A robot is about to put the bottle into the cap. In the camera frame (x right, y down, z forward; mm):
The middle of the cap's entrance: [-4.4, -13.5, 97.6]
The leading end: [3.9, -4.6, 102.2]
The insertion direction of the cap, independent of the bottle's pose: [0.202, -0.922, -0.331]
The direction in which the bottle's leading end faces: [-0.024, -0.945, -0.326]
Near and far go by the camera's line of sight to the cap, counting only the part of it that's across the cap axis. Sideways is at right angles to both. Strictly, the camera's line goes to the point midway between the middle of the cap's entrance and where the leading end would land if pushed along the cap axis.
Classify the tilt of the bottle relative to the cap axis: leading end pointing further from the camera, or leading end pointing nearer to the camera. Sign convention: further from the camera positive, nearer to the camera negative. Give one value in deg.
0
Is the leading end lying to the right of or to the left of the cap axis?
right
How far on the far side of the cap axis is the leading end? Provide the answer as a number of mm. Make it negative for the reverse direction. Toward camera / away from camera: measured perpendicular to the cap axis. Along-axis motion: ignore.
1.9
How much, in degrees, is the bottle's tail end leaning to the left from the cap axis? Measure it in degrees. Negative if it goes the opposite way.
-13
